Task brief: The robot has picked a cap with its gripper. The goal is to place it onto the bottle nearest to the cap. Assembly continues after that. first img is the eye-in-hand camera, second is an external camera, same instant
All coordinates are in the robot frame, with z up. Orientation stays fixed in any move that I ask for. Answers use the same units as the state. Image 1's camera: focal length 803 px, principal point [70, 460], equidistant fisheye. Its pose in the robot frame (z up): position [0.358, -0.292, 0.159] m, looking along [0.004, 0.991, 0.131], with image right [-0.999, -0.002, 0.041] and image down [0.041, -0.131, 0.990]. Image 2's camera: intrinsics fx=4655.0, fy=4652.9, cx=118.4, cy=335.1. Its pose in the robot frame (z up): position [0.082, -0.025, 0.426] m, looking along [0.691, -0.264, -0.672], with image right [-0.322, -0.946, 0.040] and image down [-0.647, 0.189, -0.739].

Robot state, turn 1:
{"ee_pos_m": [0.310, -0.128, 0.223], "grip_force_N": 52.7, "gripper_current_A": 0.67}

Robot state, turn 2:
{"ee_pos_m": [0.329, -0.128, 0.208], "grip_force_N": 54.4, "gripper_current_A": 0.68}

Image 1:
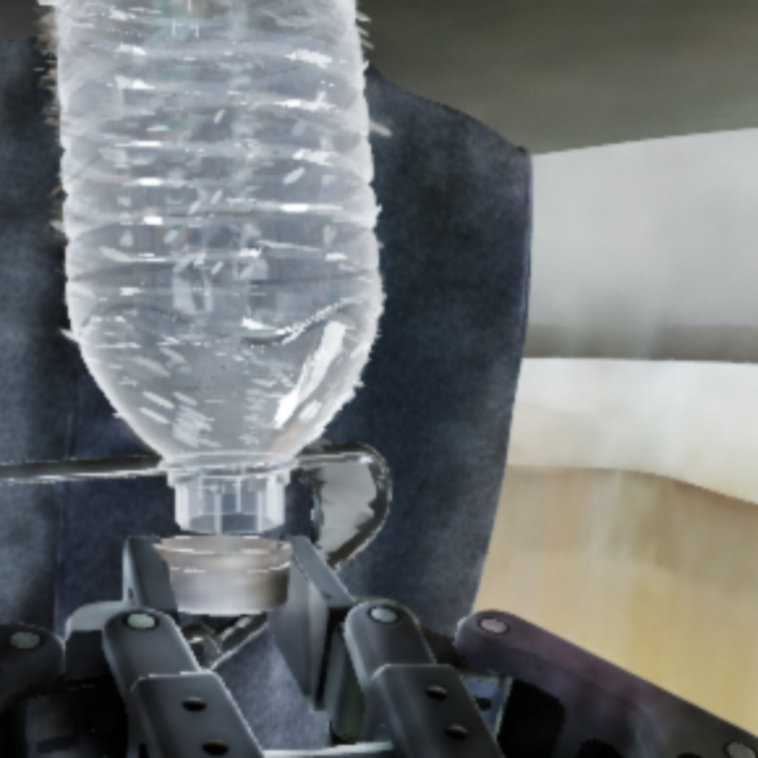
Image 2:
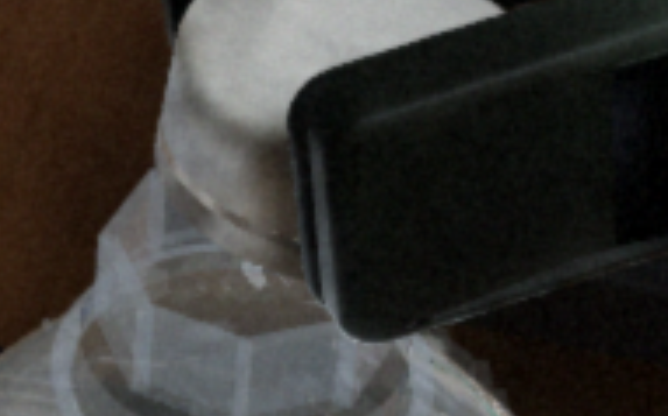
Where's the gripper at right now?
[0.329, -0.128, 0.208]
